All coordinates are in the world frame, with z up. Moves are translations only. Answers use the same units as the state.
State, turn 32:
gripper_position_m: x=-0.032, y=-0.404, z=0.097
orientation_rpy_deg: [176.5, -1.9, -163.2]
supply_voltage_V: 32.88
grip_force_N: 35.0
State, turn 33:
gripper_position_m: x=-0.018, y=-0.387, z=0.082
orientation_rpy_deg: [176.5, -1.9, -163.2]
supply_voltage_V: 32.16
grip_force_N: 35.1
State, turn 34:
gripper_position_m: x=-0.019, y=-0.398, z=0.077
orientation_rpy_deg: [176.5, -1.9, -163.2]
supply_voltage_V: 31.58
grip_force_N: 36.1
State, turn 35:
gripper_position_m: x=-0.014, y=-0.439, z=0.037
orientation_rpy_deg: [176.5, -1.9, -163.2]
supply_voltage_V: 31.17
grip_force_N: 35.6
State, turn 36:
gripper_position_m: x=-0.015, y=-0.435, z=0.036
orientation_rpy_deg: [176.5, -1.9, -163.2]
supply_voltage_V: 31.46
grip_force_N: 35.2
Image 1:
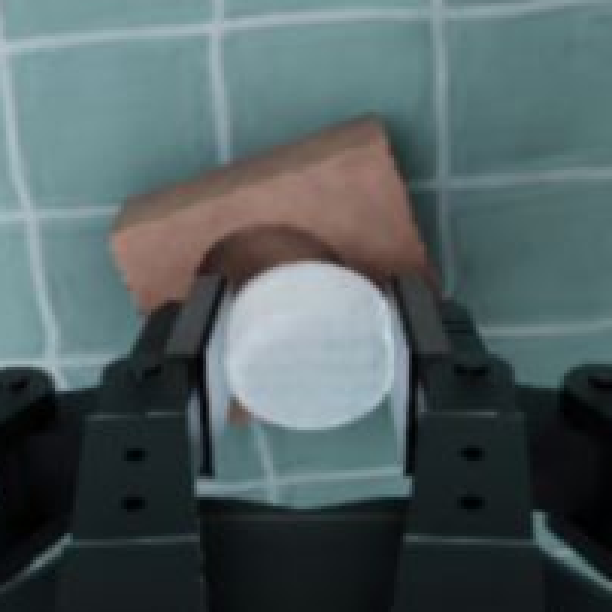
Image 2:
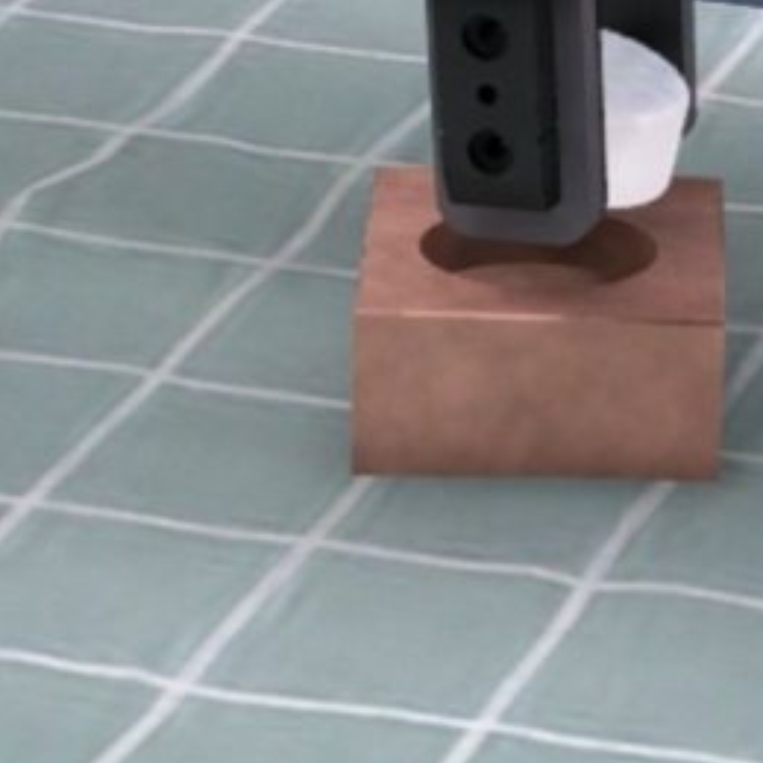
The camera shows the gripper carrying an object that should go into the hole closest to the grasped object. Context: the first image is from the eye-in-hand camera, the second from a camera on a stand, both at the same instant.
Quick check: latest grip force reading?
35.2 N
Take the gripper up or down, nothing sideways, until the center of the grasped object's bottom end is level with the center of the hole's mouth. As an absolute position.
x=-0.015, y=-0.435, z=0.025
